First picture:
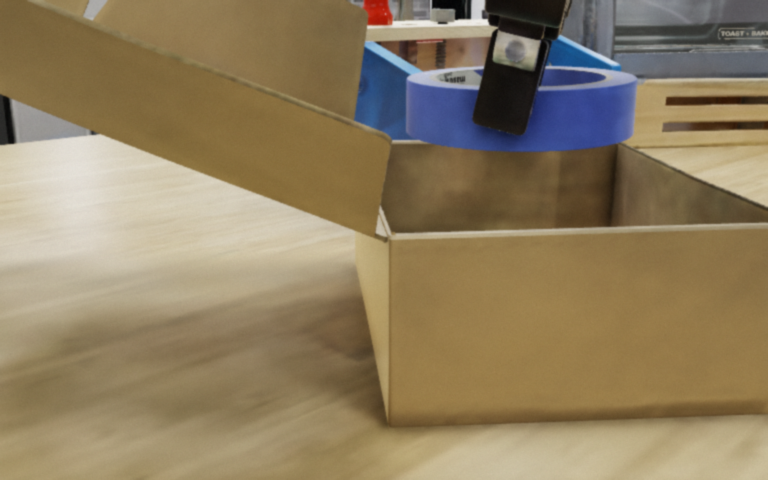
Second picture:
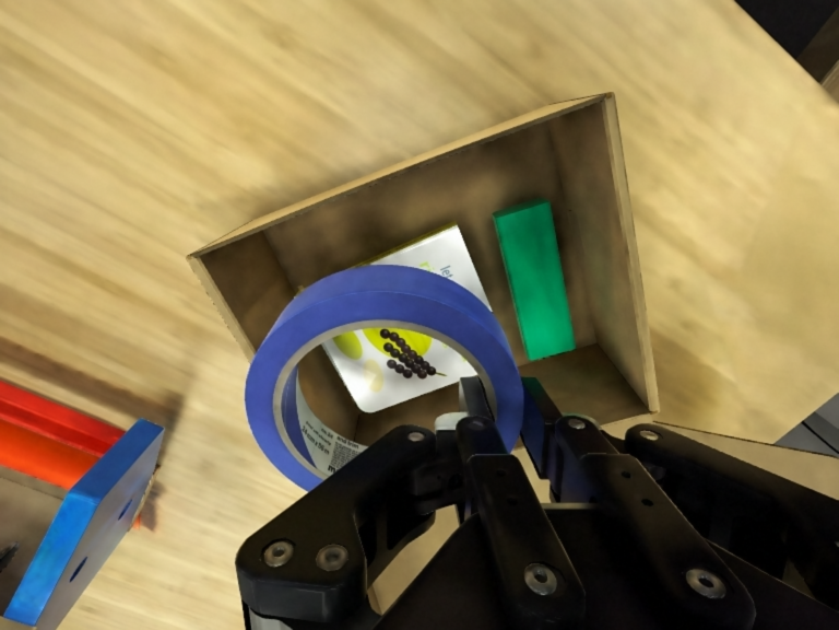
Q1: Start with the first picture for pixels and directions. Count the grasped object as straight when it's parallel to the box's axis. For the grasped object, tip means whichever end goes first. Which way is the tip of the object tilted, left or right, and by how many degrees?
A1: Right, 2 degrees
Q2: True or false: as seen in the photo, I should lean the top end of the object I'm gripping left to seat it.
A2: False
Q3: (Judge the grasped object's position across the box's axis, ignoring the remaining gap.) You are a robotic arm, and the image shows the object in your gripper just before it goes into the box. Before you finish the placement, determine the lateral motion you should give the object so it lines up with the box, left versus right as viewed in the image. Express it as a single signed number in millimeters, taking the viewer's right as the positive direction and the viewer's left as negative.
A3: +5.6 mm
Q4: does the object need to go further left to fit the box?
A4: no
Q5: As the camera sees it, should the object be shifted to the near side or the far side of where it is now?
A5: the near side
